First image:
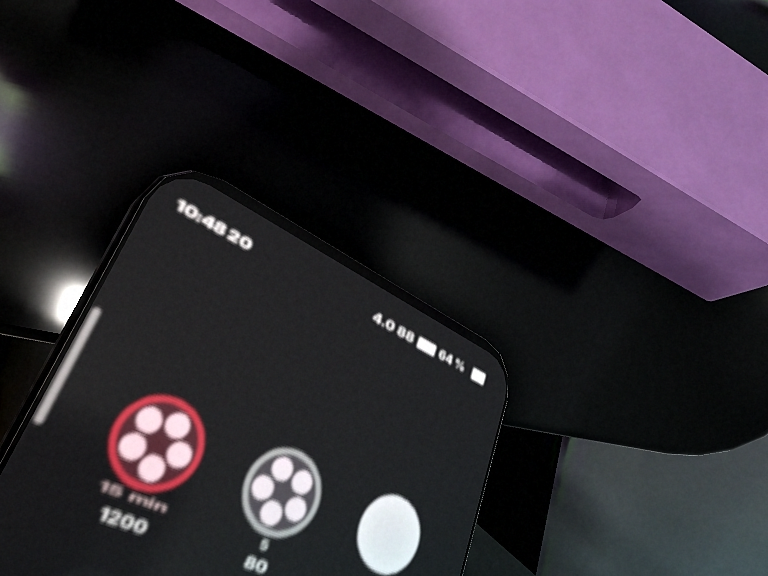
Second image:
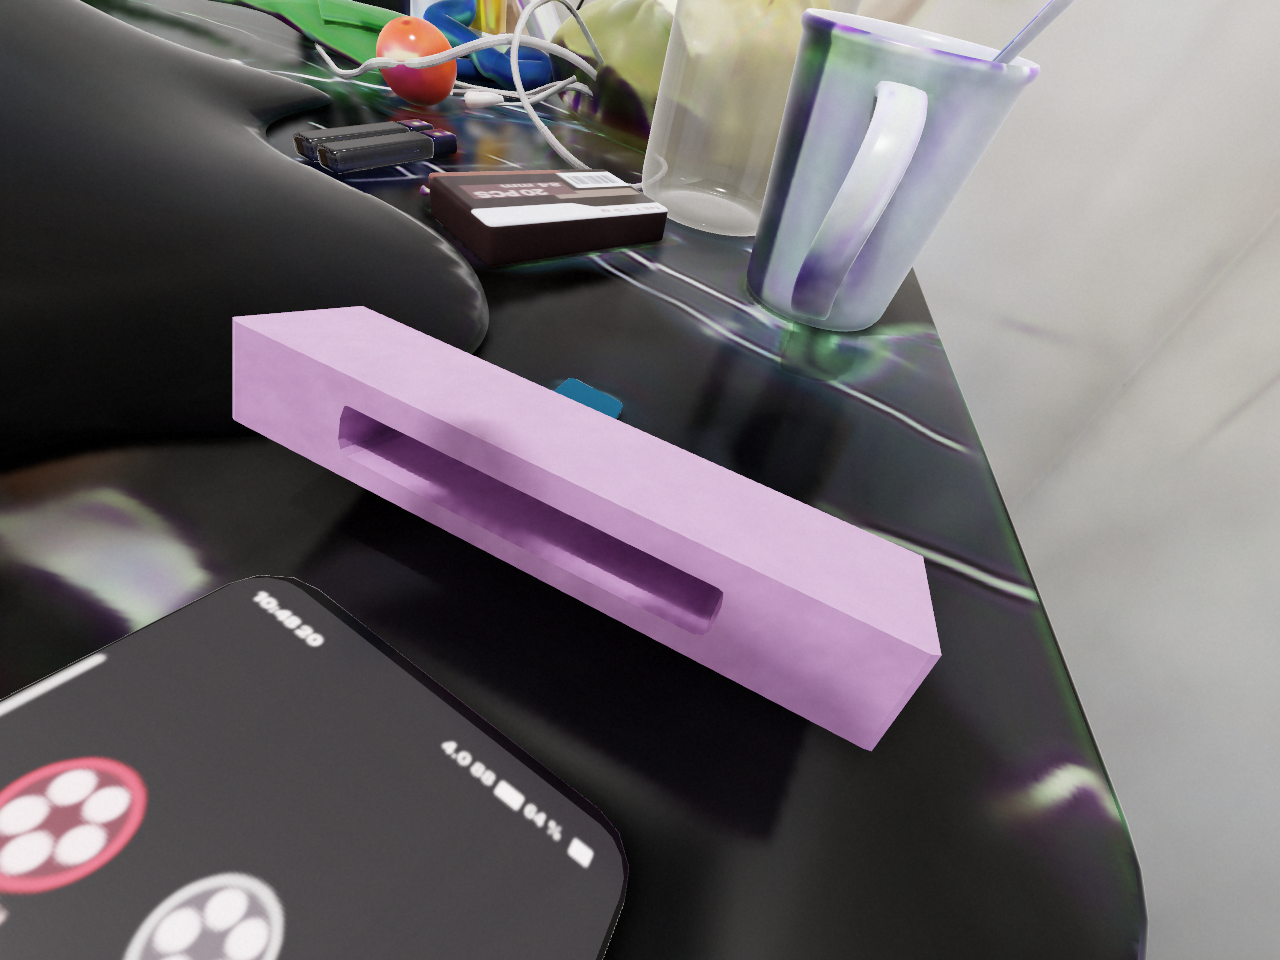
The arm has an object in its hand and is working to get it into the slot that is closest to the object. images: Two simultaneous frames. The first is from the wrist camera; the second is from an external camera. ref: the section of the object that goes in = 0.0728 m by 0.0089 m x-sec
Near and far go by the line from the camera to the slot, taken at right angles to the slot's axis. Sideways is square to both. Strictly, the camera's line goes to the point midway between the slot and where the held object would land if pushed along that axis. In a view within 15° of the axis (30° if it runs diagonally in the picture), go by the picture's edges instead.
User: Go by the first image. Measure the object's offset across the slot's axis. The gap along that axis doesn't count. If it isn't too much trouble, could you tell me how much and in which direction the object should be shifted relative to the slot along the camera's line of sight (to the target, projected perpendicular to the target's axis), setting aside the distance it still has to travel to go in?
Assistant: 25.6 mm toward the camera
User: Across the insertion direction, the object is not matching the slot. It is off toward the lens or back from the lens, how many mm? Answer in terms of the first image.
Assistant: Back from the lens, 25.6 mm.
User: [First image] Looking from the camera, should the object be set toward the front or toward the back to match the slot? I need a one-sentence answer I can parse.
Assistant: It should be set toward the front.
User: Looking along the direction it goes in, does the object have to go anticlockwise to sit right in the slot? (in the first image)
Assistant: Yes
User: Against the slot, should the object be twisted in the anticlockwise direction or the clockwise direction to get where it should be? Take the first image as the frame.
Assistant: anticlockwise
